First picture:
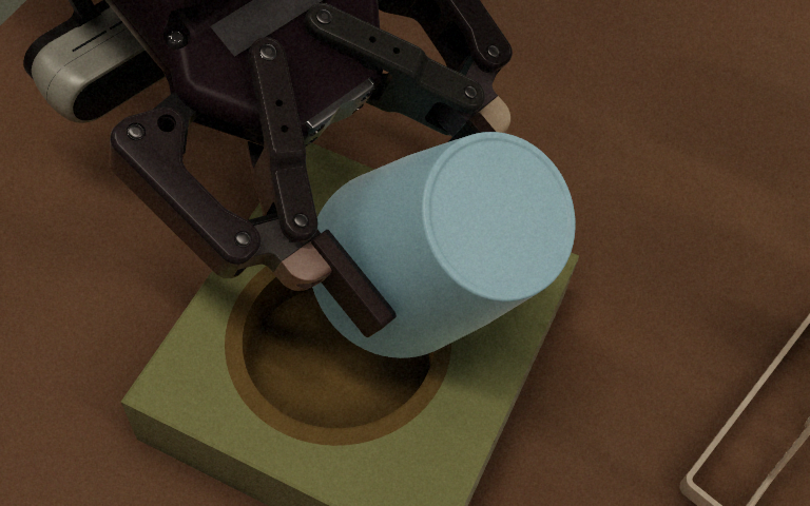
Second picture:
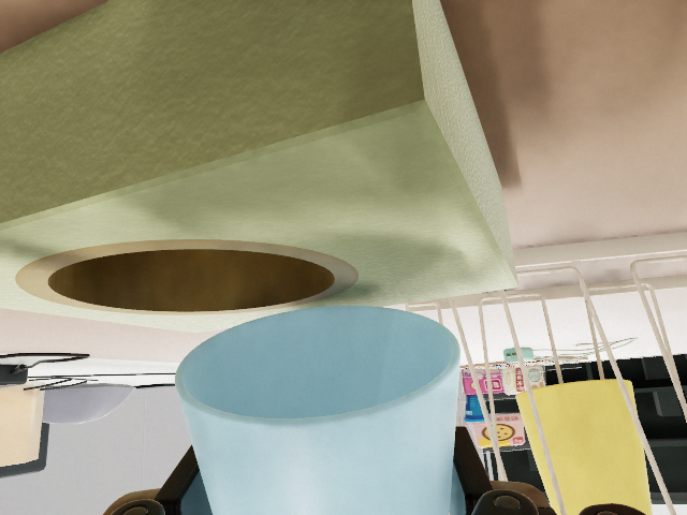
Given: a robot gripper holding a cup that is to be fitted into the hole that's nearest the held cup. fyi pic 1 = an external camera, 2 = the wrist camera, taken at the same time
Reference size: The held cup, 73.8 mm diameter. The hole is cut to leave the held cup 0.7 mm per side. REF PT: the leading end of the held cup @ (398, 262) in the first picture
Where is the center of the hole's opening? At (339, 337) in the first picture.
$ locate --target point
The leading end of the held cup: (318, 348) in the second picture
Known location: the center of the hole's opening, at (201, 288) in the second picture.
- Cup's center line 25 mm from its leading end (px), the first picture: (424, 250)
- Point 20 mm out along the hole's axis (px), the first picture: (339, 312)
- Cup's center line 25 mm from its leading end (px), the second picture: (327, 432)
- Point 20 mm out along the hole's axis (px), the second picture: (201, 360)
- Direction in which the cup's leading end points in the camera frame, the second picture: [-0.09, -0.97, -0.21]
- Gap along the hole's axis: 19.2 mm
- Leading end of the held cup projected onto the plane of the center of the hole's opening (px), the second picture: (314, 277)
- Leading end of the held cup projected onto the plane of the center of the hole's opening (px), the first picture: (396, 287)
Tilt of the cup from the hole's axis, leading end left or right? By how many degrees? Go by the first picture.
20° left
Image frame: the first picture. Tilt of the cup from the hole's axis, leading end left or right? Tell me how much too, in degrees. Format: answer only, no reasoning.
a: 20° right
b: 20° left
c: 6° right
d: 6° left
b
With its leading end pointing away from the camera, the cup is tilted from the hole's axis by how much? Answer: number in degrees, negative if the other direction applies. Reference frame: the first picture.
+20
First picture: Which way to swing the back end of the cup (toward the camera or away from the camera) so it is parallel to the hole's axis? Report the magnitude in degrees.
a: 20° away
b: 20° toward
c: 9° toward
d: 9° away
a
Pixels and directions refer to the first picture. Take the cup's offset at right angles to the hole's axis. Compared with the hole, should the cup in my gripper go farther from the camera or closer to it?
It should go closer to the camera.
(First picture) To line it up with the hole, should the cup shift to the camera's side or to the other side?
the camera's side
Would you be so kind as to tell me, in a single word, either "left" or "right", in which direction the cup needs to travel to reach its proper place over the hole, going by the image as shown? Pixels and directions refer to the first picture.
left
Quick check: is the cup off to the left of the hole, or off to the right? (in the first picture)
It's off to the right.
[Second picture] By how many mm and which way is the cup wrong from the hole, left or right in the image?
31.0 mm right
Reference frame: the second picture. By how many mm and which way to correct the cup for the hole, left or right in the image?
31.0 mm left
